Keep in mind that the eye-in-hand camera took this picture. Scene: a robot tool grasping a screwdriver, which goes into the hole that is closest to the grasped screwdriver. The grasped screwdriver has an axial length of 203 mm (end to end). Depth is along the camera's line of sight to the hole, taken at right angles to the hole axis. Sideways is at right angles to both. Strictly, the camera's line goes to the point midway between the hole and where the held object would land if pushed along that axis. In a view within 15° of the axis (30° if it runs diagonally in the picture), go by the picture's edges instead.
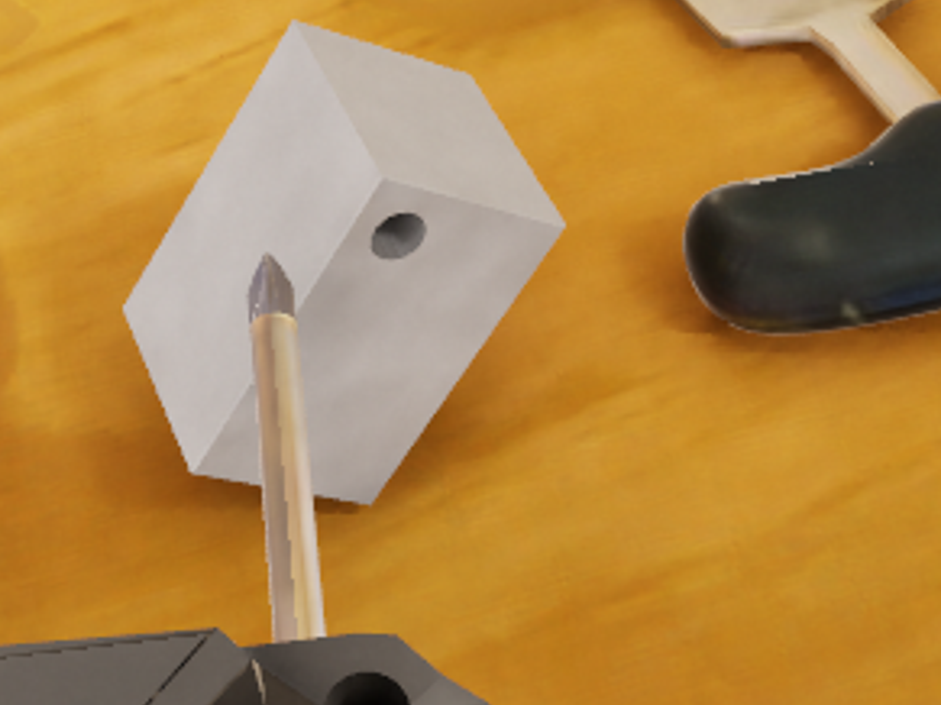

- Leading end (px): [267, 254]
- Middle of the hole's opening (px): [398, 236]
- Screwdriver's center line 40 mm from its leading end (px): [294, 571]
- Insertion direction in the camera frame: [-0.31, -0.66, 0.68]
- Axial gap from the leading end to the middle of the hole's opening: 3 mm
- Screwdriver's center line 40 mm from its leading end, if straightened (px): [395, 515]
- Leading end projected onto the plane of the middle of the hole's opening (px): [257, 235]
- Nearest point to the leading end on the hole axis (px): [408, 255]
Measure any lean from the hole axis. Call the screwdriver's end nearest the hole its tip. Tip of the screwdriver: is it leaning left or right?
Right.
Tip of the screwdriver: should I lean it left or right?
Left.
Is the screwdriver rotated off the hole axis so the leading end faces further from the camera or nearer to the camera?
Nearer
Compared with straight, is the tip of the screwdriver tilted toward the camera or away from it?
The tip is tilted 4° toward the camera.
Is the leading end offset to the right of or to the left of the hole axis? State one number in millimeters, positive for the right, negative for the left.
-14
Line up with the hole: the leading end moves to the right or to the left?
Right
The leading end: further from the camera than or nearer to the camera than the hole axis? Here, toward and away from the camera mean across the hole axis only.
Nearer
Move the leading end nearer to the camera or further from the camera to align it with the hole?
Further
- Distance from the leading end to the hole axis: 17 mm
